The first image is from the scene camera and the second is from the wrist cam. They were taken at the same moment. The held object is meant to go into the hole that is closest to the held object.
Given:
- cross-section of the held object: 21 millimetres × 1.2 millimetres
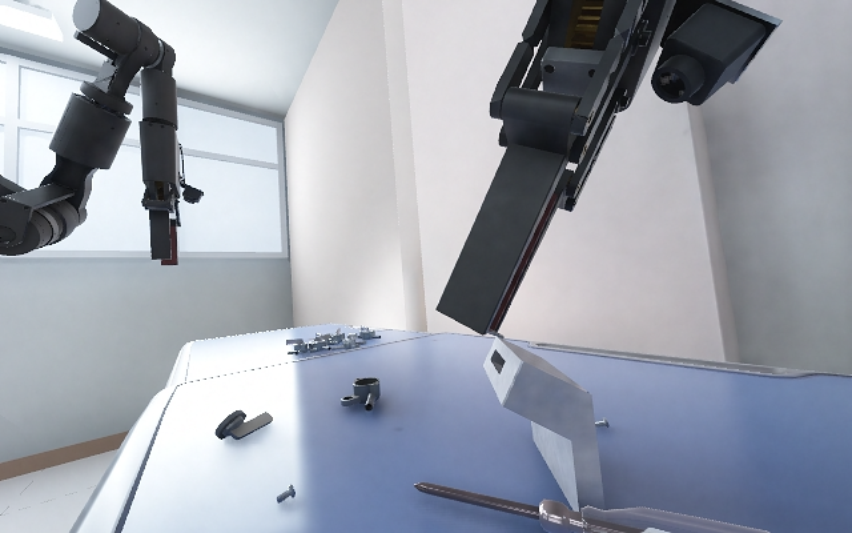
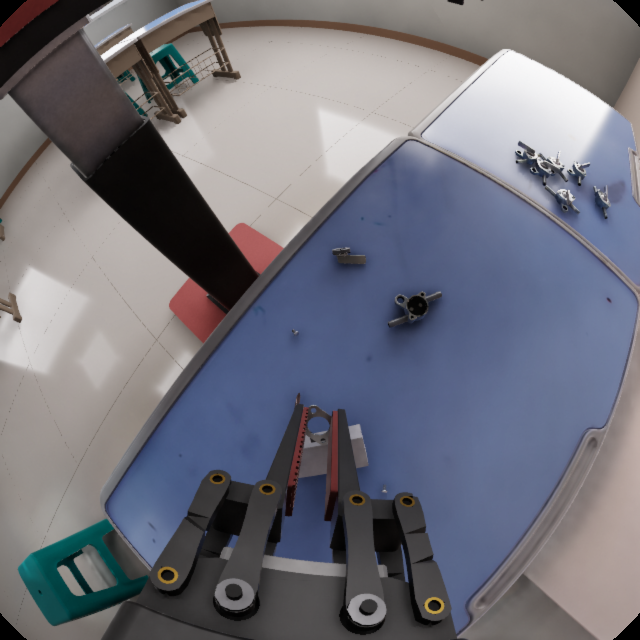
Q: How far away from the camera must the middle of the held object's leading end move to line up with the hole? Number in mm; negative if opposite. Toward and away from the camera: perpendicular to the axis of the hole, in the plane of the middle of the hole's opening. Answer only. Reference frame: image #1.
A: +2.9
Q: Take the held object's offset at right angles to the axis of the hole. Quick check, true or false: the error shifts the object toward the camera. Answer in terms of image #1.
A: True
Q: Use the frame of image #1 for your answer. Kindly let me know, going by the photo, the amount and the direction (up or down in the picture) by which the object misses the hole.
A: Up, 10.5 mm
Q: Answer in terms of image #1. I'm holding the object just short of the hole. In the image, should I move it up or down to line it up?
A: down
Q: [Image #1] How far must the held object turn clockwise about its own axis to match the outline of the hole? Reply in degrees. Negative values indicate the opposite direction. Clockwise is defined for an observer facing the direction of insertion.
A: -2
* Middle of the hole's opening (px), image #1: (497, 360)
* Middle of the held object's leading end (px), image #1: (504, 337)
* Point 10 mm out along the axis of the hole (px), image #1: (476, 350)
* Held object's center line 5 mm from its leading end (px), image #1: (493, 332)
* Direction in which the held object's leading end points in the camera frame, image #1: [0.91, 0.41, -0.06]
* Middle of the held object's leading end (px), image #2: (324, 444)
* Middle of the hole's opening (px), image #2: (327, 437)
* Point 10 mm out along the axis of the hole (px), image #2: (324, 425)
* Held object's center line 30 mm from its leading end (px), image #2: (312, 405)
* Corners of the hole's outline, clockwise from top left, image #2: (309, 438), (346, 431), (347, 436), (309, 443)
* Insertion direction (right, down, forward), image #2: [0.23, 0.95, 0.19]
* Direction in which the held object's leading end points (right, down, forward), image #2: [0.26, 0.95, 0.18]
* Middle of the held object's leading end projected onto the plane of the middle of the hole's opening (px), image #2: (325, 446)
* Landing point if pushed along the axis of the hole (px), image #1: (508, 339)
